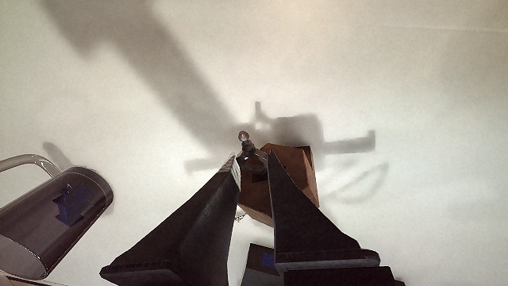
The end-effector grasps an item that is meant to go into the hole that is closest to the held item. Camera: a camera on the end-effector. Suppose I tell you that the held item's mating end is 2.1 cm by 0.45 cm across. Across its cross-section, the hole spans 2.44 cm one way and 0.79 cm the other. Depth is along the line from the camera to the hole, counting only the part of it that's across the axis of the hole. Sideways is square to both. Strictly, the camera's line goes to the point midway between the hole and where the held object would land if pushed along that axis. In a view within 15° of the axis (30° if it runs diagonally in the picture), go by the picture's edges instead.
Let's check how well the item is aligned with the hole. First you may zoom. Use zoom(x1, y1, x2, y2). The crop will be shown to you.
zoom(190, 100, 310, 220)
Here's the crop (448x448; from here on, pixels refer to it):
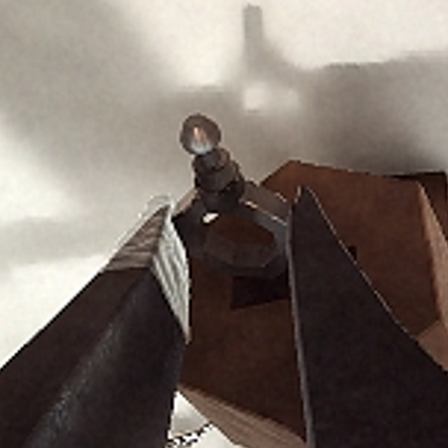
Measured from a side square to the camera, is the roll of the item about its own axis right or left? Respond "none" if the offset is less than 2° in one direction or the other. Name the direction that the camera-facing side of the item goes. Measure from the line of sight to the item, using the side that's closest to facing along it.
Left
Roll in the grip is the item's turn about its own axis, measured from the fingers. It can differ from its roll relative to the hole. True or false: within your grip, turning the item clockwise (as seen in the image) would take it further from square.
True
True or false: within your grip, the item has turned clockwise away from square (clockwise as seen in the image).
True
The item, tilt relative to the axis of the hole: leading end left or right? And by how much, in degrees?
9° left
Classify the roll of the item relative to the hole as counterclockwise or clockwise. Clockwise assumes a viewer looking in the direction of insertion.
Clockwise
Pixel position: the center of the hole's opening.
[292, 278]
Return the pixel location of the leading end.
[254, 267]
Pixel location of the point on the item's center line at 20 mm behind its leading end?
[224, 193]
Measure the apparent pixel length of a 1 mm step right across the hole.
5.5
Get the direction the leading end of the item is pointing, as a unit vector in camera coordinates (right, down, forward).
[0.26, 0.67, 0.70]
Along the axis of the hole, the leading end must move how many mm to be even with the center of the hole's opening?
7.3 mm
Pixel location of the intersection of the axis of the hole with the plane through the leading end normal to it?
[277, 256]
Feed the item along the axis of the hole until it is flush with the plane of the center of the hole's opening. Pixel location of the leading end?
[270, 288]
